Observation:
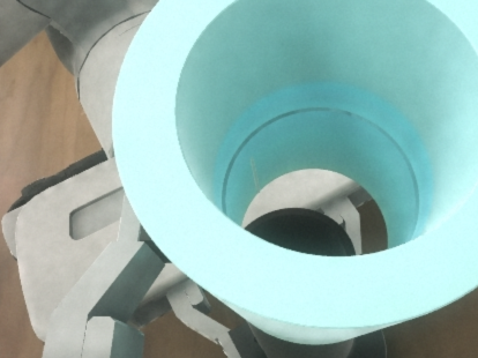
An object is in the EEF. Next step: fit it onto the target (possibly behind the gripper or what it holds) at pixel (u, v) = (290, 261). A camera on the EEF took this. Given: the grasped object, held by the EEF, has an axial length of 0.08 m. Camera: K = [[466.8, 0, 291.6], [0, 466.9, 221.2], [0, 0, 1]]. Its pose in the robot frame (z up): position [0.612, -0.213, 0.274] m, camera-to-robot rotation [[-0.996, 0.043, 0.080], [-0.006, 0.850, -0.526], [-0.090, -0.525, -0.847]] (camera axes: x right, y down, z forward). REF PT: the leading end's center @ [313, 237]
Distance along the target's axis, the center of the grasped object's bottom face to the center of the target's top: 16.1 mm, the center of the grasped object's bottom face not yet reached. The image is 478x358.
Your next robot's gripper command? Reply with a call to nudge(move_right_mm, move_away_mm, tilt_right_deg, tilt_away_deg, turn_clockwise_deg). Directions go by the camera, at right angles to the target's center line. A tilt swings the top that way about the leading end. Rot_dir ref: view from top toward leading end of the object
nudge(-8.6, 1.3, -3, 16, 0)
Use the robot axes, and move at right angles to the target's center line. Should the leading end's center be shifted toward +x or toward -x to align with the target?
+x
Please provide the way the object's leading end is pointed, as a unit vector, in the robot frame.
[0.08, -0.27, -0.96]
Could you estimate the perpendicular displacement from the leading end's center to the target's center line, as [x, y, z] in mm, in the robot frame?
[8.7, -0.2, 0.0]
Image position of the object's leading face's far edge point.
[299, 143]
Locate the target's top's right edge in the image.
[356, 251]
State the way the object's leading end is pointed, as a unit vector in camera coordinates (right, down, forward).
[0.01, 0.28, 0.96]
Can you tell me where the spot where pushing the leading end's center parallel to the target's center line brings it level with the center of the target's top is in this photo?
[316, 261]
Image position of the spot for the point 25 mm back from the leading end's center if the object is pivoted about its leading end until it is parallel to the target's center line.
[309, 190]
